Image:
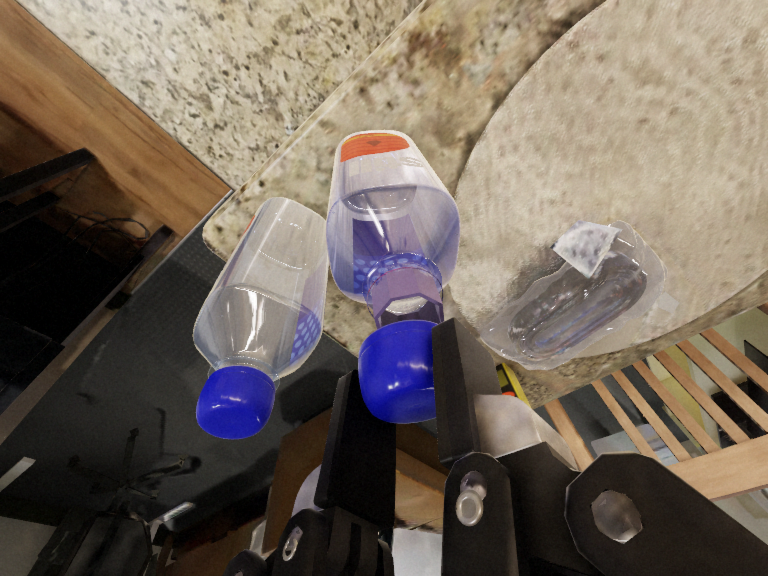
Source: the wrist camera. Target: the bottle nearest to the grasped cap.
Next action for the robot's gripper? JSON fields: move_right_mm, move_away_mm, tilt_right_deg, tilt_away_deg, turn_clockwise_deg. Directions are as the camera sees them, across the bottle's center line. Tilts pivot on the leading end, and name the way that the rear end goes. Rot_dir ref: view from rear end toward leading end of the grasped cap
{"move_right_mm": 3.3, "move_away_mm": 1.0, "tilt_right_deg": 0, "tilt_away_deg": -11, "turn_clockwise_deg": 0}
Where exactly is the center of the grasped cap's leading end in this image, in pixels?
(405, 346)
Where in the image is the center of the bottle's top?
(410, 321)
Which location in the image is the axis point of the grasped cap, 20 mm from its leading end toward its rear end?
(416, 405)
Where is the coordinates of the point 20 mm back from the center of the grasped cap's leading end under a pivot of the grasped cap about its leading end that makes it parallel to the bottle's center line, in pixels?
(415, 399)
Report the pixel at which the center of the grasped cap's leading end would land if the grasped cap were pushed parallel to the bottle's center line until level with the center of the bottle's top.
(400, 321)
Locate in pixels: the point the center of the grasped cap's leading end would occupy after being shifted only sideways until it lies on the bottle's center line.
(415, 346)
